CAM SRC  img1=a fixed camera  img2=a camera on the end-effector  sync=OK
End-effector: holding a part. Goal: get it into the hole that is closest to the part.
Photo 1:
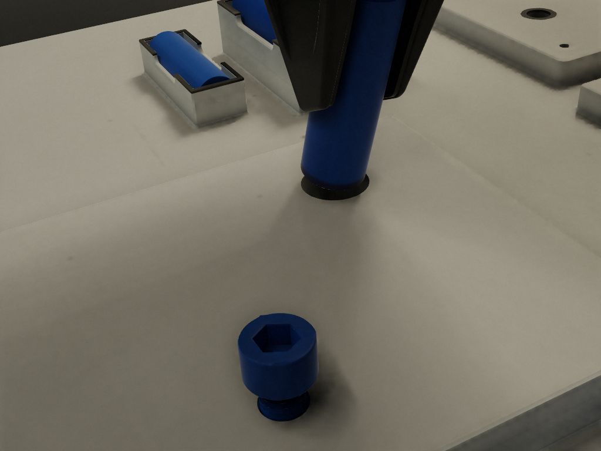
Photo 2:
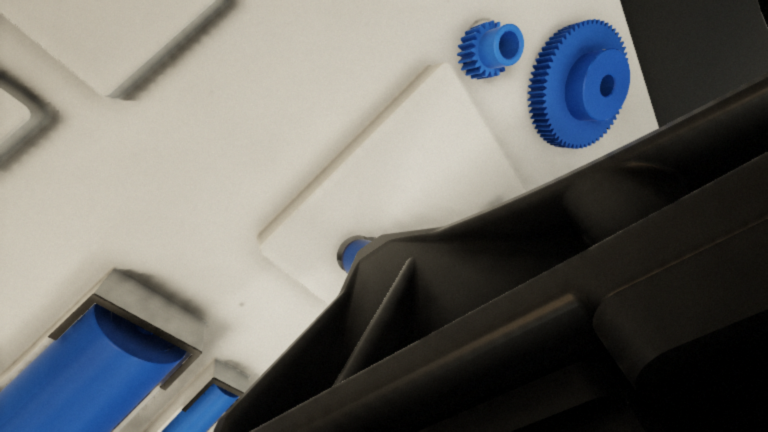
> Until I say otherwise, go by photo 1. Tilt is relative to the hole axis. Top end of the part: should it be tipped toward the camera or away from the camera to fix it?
away

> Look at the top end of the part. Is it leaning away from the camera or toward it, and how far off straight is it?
Toward the camera, 8.8 degrees

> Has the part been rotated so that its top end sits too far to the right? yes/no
yes

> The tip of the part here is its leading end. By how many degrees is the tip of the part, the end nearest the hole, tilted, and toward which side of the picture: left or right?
11.1° to the left

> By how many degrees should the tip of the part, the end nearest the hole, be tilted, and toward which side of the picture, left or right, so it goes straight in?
11.1° to the right
